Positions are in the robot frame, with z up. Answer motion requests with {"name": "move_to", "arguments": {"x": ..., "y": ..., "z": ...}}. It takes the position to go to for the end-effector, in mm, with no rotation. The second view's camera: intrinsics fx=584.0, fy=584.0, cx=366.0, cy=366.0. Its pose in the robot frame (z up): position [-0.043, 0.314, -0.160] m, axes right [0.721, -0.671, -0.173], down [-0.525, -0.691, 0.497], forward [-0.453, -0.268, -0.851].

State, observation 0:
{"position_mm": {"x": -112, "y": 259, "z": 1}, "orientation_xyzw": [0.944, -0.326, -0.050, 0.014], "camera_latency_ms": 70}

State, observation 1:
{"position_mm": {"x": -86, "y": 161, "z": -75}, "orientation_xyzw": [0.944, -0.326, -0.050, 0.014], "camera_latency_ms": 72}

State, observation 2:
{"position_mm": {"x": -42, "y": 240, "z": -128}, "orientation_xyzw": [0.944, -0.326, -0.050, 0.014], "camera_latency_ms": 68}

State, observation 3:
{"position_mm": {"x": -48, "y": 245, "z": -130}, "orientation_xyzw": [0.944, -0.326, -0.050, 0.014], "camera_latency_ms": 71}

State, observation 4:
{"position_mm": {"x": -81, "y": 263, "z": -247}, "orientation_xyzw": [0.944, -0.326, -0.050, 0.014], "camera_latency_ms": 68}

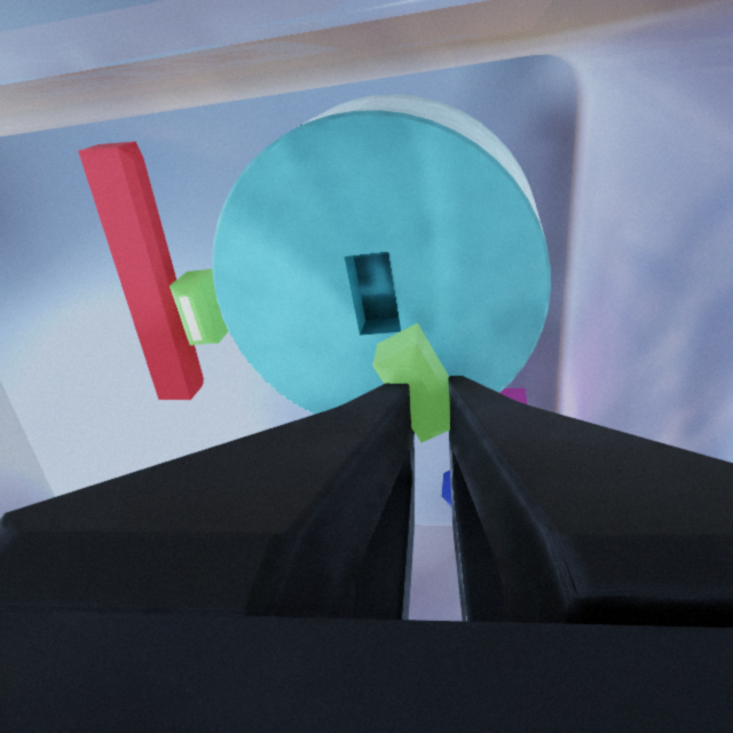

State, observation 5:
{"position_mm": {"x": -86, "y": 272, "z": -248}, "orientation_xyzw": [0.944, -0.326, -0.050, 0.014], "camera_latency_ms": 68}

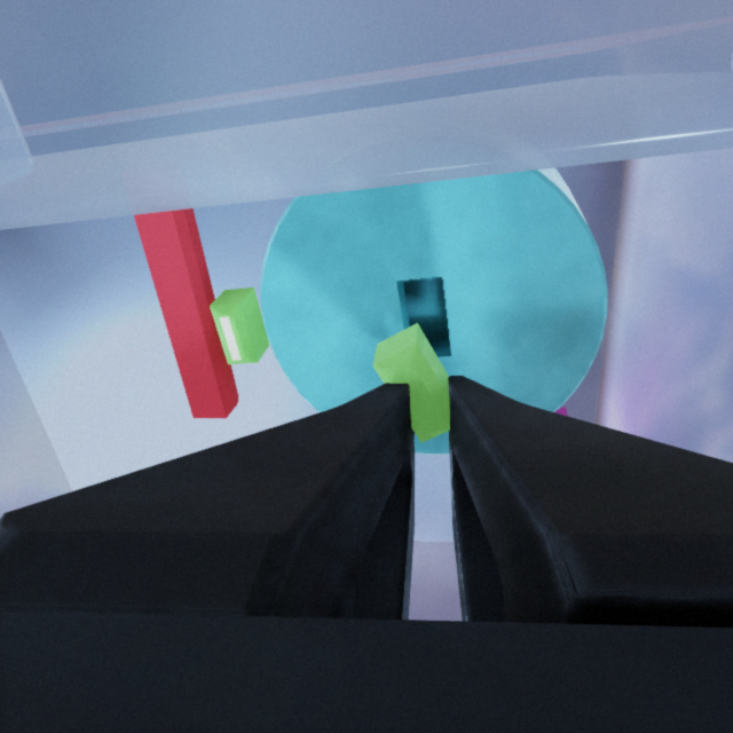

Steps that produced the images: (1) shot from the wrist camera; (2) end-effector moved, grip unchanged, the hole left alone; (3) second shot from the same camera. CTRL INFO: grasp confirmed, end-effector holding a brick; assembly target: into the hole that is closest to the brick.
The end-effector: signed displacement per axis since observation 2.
{"x": -44, "y": 32, "z": -120}
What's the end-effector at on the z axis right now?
-248
